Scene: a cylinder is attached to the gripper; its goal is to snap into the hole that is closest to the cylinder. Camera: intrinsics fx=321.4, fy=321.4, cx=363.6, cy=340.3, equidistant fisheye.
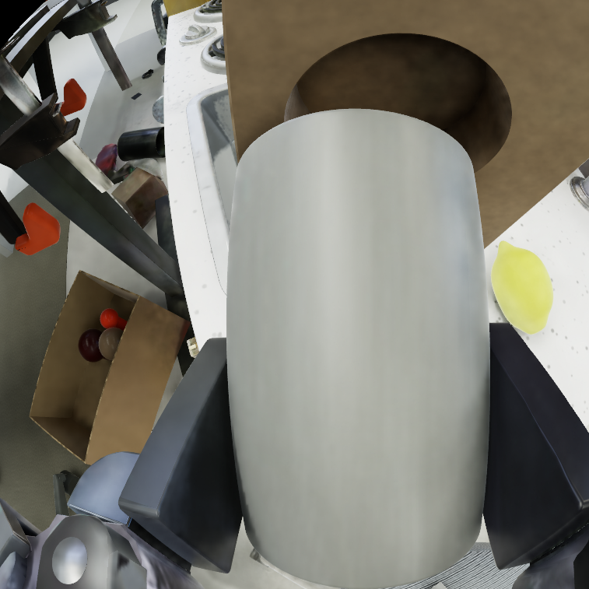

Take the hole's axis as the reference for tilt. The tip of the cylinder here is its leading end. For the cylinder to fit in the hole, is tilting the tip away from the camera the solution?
Yes
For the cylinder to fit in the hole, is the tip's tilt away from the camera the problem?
No
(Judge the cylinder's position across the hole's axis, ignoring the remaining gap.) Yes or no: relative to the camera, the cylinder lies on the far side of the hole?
Yes
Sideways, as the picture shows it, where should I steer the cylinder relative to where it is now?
Further right
